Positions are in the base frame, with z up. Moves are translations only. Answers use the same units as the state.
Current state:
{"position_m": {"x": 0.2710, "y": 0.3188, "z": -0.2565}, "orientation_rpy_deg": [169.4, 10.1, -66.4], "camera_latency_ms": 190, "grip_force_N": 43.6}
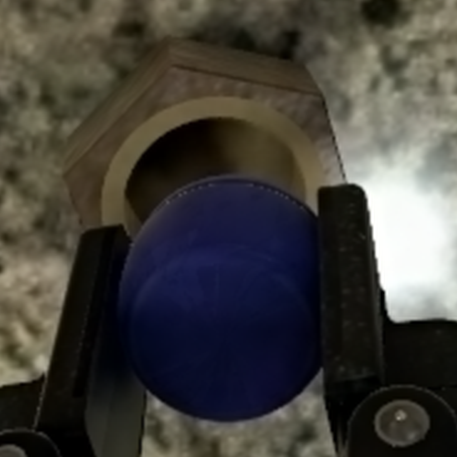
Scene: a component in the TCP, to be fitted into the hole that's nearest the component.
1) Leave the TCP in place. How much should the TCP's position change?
{"x": 0.0000, "y": 0.0000, "z": 0.0000}
